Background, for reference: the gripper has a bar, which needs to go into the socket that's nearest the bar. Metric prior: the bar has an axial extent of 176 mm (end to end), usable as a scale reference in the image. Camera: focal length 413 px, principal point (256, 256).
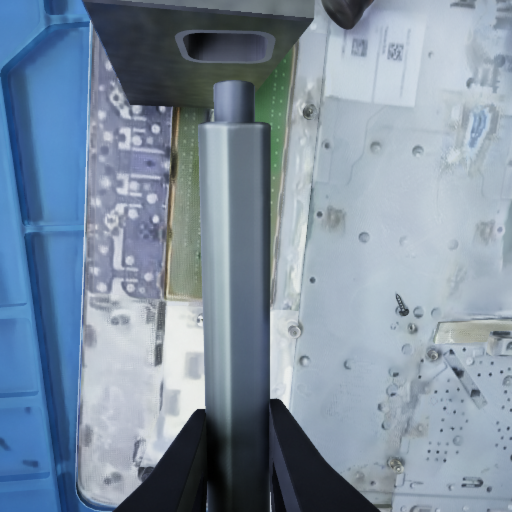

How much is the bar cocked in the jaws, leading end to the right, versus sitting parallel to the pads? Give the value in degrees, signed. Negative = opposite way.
0
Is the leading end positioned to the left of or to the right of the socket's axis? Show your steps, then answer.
Leading end at (234, 85), socket at (226, 48)
Gap along the axis ≈ 8.2 mm
Pushed straight in, it lands at (234, 48)
Its miss has a component of 7.9 px to the right
Scale that way ≈ 4.31 px/mm
Offset = 7.9 / 4.31 = 1.8 mm
Final answer: Right
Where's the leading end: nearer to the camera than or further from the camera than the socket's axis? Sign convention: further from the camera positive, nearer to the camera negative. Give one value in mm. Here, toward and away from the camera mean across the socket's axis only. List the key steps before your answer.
Leading end at (234, 85), socket at (226, 48)
Gap along the axis ≈ 8.2 mm
Pushed straight in, it lands at (234, 48)
Its miss has a component of 0.5 px nearer to the camera
Scale that way ≈ 1.53 px/mm
Offset = 0.5 / 1.53 = 0.3 mm
Final answer: -0.3
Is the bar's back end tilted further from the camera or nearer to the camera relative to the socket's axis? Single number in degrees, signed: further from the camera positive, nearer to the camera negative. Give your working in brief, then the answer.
Leading end at (234, 85)
50 mm back along its center line: (236, 291)
If it were straight, that would be at (235, 292)
The difference has a component of 0.9 px further from the camera
At about 0.9 px/mm, that's 0.9 / 0.9 = 1.0 mm
Its back end leans asin(1.0 / 50) = 1° that way, so its leading end points nearer to the camera
Final answer: 1
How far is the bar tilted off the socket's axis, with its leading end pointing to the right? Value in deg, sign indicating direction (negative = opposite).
0
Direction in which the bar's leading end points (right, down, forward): [0.00, -0.99, -0.16]
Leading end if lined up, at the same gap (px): (226, 85)
